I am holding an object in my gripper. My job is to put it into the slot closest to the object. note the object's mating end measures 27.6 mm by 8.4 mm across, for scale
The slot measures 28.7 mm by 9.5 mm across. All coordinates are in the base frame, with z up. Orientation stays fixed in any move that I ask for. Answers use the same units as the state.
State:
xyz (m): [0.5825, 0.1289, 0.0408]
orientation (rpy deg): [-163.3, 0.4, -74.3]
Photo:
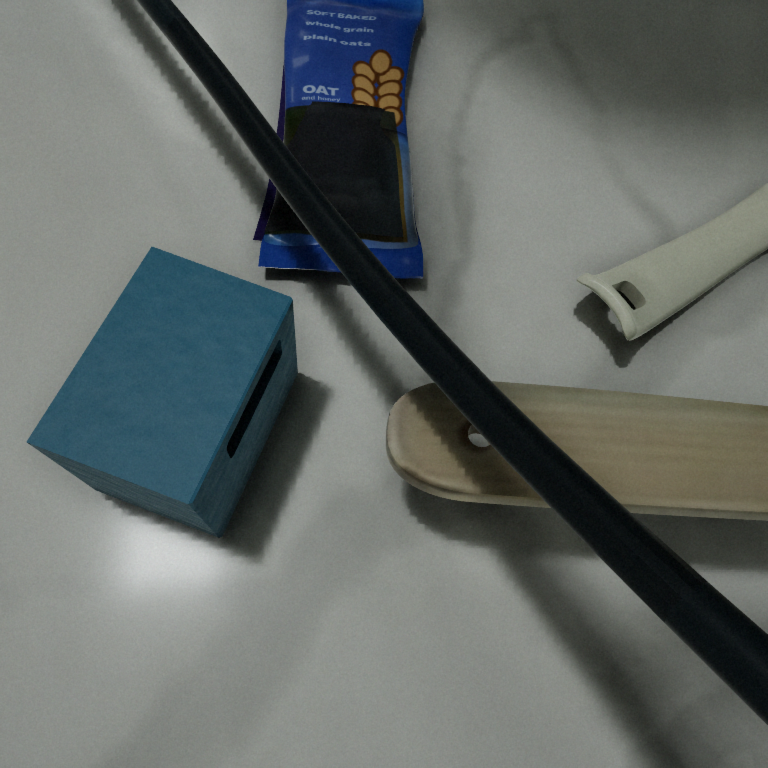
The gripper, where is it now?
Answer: [0.5825, 0.1289, 0.0408]

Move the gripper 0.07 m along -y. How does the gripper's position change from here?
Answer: [0.0000, -0.0700, 0.0000]
